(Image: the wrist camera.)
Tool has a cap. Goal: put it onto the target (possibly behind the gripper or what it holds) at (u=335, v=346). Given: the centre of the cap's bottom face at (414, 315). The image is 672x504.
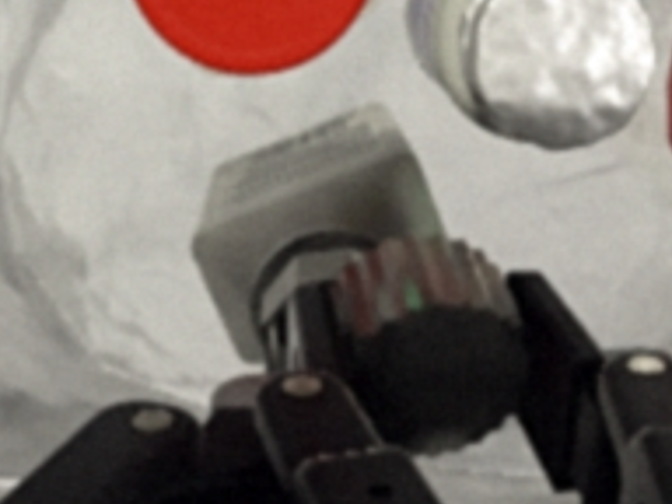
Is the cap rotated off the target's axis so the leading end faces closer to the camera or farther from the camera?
closer
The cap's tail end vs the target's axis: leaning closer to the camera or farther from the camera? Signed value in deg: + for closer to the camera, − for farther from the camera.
-13.9
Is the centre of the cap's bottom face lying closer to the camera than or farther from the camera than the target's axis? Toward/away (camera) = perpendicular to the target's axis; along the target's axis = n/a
closer
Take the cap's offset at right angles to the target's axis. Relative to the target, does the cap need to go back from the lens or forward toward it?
Back from the lens, 6.4 mm.
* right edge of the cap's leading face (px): (508, 293)
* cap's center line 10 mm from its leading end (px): (425, 351)
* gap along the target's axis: 8.4 mm
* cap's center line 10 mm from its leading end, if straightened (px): (421, 339)
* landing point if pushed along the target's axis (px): (409, 297)
